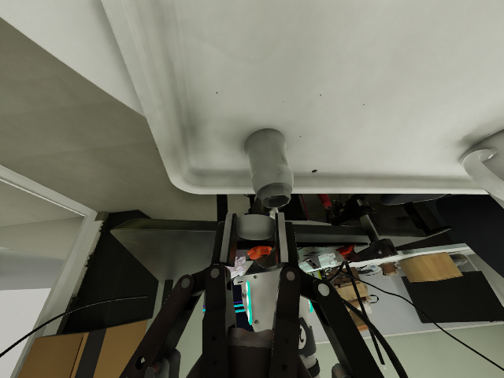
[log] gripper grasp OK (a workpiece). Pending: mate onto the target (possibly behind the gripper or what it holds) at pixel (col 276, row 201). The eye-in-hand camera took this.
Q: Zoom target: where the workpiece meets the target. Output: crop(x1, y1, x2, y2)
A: crop(190, 130, 330, 270)
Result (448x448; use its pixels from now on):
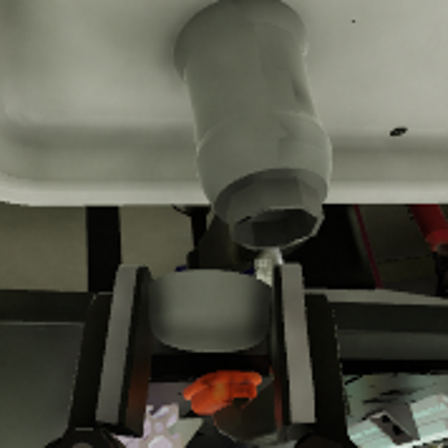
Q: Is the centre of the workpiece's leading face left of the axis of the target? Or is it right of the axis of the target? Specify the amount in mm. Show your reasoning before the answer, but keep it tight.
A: Leading end at (210, 291), target at (276, 229)
Gap along the axis ≈ 14.3 mm
Pushed straight on, it lands at (203, 241)
Its miss has a component of 74.0 px left
Scale that way ≈ 3.79 px/mm
Offset = 74.0 / 3.79 = 19.5 mm
So: 19.5 mm left
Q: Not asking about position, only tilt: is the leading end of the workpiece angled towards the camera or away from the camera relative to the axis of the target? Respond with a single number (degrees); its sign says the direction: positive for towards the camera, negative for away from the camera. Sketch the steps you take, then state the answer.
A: If it were straight, the workpiece would be seen about 69° from end-on
It's seen about 72° from end-on
Its back end leans 72 - 69 = 3° away from the camera, so its leading end points towards the camera
So: 3
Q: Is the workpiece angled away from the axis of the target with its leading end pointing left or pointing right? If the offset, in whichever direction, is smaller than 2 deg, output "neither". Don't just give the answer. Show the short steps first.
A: Leading end at (210, 291)
10 mm back along its center line: (209, 331)
If it were straight, that would be at (214, 330)
The difference has a component of 6.0 px left
At about 4.13 px/mm, that's 6.0 / 4.13 = 1.5 mm
Its back end leans asin(1.5 / 10) = 9° that way, so its leading end points right
So: right
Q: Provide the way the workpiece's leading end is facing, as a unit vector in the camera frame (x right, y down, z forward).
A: [0.03, -0.87, 0.48]
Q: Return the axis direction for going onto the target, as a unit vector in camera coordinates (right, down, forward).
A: [-0.10, -0.84, 0.54]
